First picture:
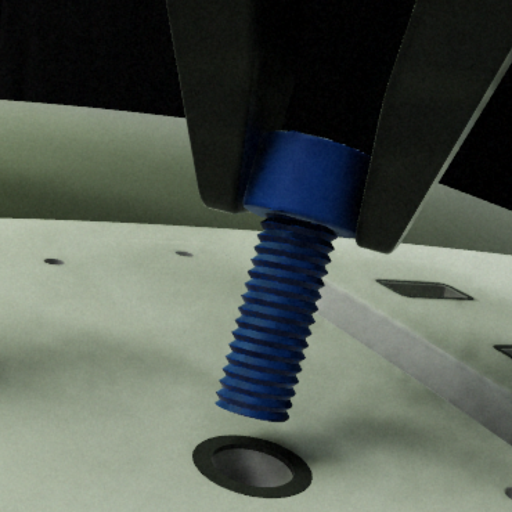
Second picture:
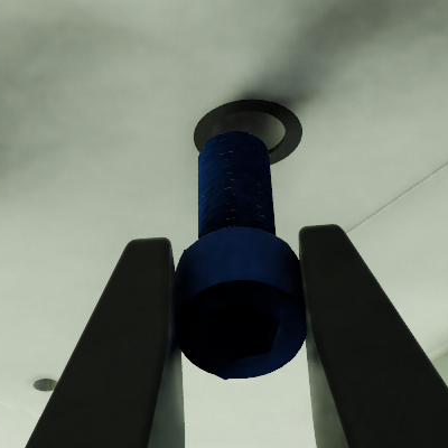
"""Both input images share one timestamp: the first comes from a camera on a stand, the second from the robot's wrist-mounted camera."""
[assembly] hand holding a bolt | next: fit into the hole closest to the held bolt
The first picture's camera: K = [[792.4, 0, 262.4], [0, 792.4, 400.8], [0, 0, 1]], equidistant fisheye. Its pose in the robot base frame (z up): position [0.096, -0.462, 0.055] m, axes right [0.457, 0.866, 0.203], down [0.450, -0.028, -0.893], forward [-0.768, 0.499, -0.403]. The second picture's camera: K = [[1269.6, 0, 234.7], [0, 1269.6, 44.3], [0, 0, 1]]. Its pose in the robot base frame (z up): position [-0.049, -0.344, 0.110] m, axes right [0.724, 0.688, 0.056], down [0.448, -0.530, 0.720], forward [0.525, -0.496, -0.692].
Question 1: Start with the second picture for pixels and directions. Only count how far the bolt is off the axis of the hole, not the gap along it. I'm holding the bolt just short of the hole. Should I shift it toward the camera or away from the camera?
I should shift it away from the camera.
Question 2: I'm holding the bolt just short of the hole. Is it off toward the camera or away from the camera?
It's off toward the camera.
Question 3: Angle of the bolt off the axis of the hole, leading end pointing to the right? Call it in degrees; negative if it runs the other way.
+1
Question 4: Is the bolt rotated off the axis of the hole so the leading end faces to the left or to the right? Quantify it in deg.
1° right
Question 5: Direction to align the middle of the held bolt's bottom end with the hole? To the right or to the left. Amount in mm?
2 mm right
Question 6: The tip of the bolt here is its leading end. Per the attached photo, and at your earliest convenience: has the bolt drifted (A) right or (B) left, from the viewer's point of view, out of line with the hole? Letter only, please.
B
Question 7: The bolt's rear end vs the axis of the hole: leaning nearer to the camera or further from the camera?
Nearer
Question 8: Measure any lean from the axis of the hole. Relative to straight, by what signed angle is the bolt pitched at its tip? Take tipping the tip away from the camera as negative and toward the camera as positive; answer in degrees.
-16°
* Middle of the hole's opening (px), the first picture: (252, 464)
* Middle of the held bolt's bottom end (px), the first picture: (250, 411)
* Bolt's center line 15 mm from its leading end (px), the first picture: (287, 272)
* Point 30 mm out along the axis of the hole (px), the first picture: (317, 180)
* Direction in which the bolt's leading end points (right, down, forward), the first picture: [-0.25, 0.96, 0.13]
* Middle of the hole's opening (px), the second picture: (248, 135)
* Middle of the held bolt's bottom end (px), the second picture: (233, 157)
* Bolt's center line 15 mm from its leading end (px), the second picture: (237, 241)
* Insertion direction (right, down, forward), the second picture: [-0.06, -0.72, 0.69]
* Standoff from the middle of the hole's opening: 5 mm
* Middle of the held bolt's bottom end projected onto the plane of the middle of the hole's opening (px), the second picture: (231, 125)
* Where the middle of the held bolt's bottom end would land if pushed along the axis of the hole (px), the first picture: (242, 451)
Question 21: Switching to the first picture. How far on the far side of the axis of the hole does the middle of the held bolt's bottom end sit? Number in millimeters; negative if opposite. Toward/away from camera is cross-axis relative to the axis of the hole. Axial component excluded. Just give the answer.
+2
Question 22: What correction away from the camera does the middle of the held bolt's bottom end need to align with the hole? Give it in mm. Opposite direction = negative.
-2
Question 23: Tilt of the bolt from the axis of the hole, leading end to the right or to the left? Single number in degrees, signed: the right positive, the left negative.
-2
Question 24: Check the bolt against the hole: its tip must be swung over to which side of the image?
Right
